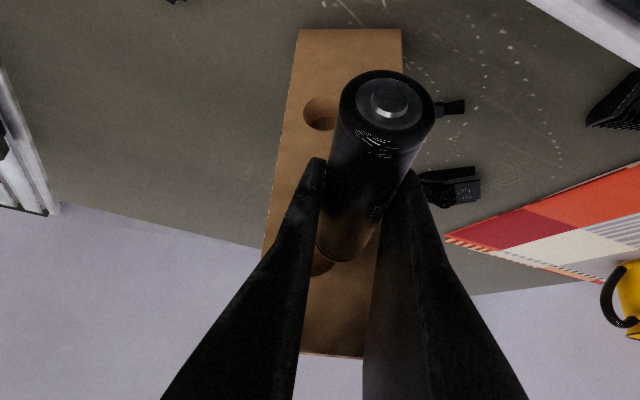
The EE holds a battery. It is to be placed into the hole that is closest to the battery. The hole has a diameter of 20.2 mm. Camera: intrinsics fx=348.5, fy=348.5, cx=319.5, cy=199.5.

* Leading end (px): (339, 238)
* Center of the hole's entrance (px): (311, 249)
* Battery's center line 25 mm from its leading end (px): (351, 206)
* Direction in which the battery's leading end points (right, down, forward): [-0.09, 0.47, 0.88]
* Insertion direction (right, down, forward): [0.08, 0.44, 0.90]
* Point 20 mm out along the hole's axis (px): (304, 229)
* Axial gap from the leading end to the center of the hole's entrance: 5 mm
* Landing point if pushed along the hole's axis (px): (339, 243)
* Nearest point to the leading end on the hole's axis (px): (309, 245)
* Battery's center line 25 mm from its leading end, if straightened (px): (336, 209)
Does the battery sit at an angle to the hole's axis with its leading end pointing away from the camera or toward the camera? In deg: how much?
0°
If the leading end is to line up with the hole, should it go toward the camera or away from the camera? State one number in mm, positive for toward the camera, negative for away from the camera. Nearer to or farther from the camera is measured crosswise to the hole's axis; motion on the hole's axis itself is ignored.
0
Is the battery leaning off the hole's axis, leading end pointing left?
Yes
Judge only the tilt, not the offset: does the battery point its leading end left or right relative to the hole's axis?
Left
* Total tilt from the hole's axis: 10°
